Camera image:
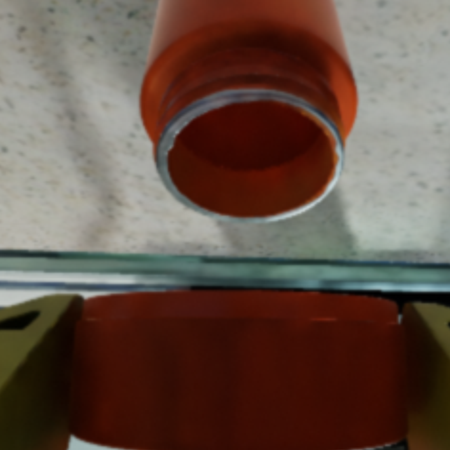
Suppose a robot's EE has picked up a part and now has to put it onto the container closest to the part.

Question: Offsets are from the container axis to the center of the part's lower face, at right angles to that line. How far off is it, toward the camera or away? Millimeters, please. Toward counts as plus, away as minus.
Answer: +5.6 mm

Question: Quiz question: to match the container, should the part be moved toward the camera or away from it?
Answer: Away from it

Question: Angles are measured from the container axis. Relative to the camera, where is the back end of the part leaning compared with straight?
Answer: Away from the camera

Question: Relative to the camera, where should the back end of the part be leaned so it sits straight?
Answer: Toward the camera

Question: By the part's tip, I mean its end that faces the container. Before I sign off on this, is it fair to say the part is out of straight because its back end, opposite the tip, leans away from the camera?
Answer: Yes

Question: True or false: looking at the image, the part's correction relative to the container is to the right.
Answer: True

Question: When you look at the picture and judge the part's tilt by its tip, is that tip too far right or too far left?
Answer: The tip is too far right.

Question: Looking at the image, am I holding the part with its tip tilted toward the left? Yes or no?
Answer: No
